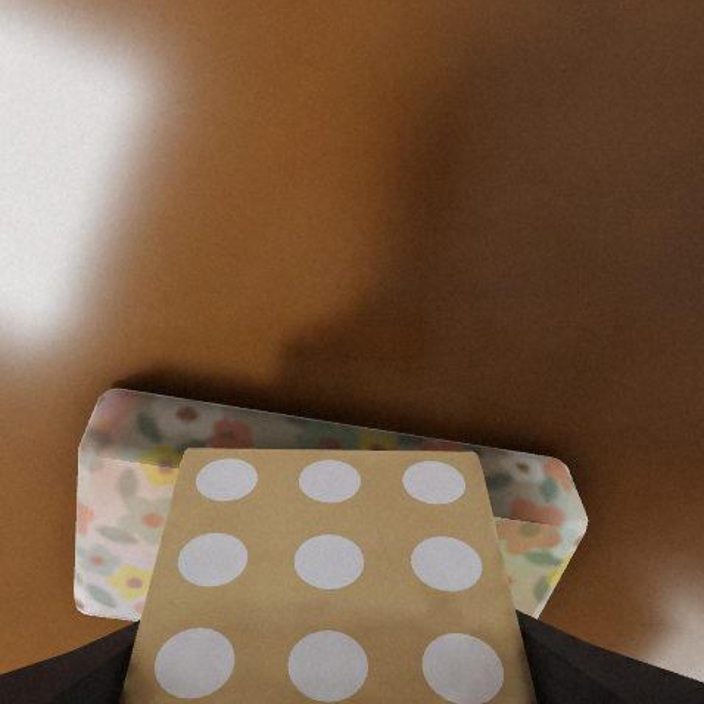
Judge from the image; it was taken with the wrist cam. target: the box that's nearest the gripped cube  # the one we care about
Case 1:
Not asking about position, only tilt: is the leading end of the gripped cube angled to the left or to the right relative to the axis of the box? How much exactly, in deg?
0.9 degrees right
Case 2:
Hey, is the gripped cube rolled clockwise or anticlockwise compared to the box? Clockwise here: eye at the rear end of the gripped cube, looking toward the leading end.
Anticlockwise
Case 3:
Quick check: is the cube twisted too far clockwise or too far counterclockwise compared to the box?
counterclockwise
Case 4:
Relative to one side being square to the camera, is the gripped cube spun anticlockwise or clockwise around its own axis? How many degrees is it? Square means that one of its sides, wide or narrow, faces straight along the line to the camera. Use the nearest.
0.1 degrees anticlockwise
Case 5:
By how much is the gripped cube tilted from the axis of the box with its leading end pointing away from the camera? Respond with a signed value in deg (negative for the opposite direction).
0.1
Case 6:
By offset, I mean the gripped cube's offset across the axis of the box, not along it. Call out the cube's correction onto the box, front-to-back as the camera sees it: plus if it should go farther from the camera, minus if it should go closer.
+12.7 mm
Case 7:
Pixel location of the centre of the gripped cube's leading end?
[329, 548]
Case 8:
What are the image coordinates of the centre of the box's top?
[318, 572]
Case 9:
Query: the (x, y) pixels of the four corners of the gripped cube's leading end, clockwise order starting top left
[183, 444], [478, 448], [451, 636], [207, 631]
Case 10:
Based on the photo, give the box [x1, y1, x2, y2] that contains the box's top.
[72, 444, 594, 675]
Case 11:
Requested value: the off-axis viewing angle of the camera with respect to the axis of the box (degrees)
49.4
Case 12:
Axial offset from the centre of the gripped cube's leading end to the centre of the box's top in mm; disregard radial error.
4.7 mm
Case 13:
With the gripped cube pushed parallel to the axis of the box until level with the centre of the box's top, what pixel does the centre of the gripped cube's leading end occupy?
[329, 531]
